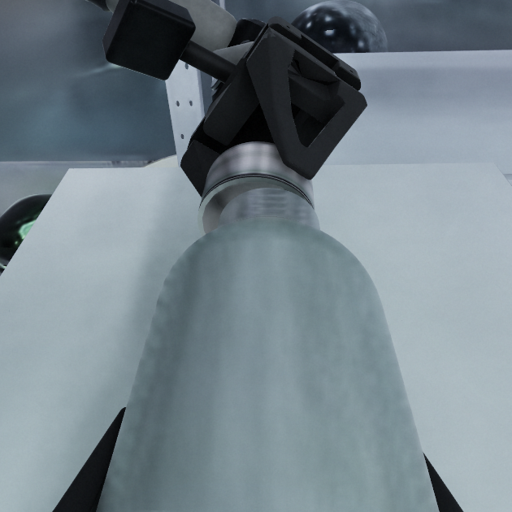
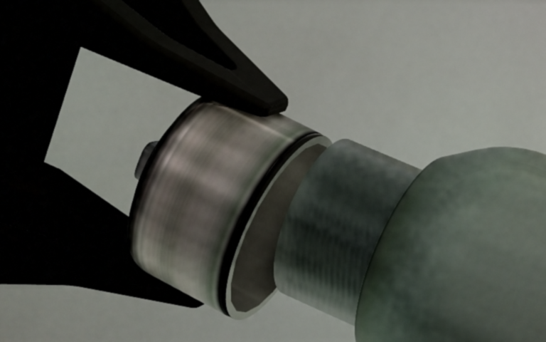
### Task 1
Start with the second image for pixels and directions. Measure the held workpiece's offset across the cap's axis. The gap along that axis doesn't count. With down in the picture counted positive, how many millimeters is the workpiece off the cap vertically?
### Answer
-6.6 mm
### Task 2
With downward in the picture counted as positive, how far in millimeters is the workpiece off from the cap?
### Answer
-6.6 mm
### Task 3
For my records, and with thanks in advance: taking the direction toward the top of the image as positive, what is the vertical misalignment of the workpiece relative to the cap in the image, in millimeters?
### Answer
+6.6 mm
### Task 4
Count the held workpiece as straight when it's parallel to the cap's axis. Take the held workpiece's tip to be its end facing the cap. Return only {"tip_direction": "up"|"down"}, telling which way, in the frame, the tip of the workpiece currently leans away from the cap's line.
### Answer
{"tip_direction": "down"}
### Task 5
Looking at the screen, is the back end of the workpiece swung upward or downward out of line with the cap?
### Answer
upward
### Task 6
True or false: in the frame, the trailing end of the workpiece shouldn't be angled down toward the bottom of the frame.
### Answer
False
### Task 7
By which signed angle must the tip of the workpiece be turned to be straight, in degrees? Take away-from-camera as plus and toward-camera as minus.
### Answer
-3°
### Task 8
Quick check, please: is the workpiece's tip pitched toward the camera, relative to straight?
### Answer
No
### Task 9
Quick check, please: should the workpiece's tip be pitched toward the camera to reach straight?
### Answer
Yes
